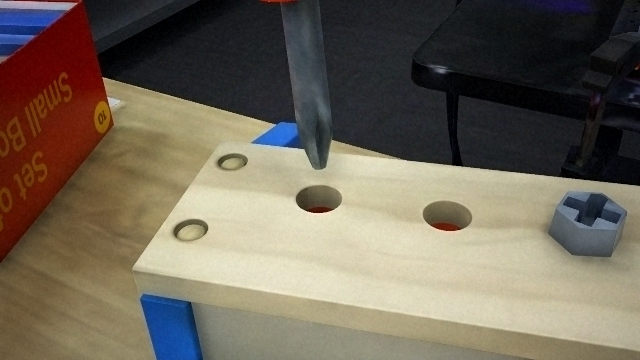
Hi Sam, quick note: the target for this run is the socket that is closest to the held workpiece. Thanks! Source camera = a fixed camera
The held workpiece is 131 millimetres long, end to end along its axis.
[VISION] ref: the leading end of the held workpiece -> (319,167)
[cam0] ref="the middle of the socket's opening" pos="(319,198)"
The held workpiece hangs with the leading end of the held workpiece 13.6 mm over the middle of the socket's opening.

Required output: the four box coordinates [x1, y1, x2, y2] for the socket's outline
[296, 184, 341, 212]
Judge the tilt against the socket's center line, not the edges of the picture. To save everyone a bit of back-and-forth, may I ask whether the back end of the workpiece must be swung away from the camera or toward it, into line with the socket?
Toward
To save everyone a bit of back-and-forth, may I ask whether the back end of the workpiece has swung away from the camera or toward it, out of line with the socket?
Away
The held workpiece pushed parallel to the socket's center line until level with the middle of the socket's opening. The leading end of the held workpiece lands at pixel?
(320,203)
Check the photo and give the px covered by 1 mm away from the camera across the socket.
1.9
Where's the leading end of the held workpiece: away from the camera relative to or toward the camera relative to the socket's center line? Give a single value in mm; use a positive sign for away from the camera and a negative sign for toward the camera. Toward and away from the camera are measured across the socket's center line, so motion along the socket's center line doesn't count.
-2.6
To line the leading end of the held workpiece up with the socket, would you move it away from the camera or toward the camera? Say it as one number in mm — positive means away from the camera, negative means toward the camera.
+2.6
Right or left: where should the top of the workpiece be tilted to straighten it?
right
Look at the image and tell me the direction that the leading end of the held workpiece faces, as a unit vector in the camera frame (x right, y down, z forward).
[0.11, 0.88, 0.46]
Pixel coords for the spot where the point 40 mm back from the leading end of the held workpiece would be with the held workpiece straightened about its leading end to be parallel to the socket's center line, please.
(315,44)
